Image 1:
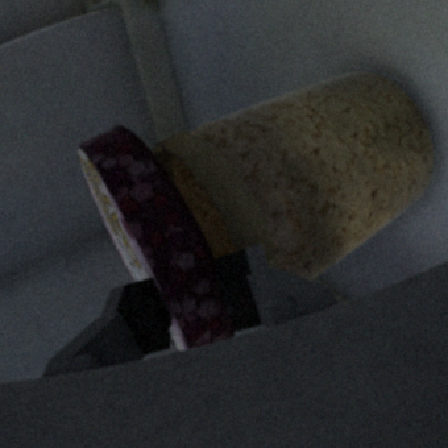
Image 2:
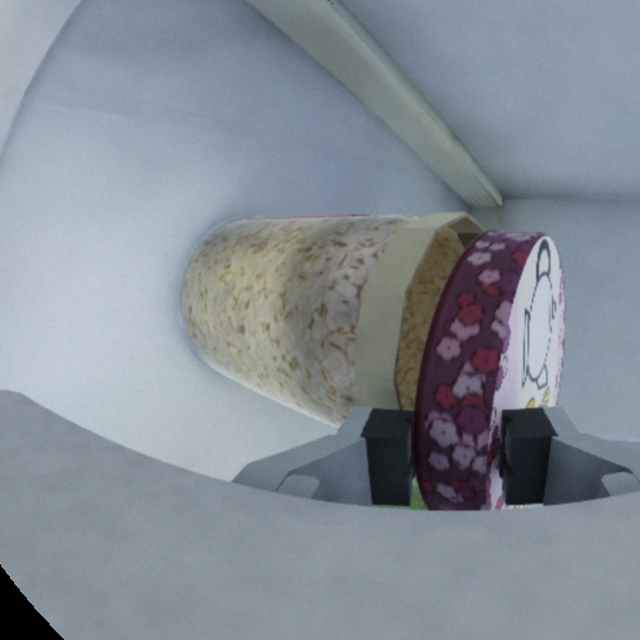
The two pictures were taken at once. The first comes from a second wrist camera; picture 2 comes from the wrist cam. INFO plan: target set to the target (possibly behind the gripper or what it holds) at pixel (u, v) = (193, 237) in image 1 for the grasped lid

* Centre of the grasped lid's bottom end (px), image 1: [166, 237]
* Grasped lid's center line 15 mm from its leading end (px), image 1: [135, 253]
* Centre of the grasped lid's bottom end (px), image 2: [488, 378]
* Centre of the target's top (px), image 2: [463, 339]
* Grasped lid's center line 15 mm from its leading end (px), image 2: [530, 384]
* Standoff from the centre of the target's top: 14 mm
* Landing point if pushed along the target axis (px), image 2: [452, 372]
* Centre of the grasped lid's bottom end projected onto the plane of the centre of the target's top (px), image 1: [194, 223]
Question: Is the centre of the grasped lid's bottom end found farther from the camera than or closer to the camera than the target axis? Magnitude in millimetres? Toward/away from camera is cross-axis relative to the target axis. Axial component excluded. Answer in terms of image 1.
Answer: Closer, 13 mm
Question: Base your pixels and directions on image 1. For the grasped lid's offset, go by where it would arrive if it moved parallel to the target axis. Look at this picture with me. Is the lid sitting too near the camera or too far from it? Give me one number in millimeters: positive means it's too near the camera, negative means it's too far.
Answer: +13 mm
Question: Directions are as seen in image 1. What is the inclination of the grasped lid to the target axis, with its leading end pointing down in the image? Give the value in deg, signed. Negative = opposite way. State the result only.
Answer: -1
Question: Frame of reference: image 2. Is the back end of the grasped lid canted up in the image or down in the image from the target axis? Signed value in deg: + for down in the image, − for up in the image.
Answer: 0
